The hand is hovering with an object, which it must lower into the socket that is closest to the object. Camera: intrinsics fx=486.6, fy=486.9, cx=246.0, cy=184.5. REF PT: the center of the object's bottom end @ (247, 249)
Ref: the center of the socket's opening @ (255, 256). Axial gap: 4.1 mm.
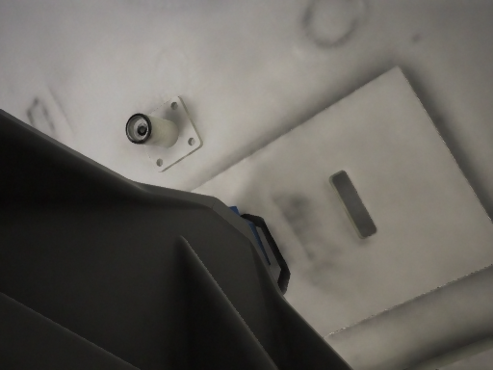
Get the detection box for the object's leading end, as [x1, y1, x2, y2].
[219, 216, 269, 286]
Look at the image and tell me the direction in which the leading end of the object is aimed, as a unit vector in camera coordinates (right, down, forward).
[0.36, -0.01, 0.93]
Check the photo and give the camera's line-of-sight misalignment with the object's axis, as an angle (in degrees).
23°
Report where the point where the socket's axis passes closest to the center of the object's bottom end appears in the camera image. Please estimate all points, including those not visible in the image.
(249, 258)
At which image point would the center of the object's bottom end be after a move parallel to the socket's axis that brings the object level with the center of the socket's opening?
(253, 248)
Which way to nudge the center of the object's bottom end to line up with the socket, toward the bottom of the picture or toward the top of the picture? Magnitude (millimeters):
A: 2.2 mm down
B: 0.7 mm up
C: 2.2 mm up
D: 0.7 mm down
A
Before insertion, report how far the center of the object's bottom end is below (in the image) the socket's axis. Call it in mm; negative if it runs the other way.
-2.2
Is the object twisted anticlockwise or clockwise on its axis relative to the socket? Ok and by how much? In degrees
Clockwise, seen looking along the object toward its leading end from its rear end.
Clockwise, 5°
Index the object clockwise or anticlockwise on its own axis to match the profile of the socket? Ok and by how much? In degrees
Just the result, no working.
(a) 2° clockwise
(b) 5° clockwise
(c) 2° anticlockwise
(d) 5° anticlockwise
d
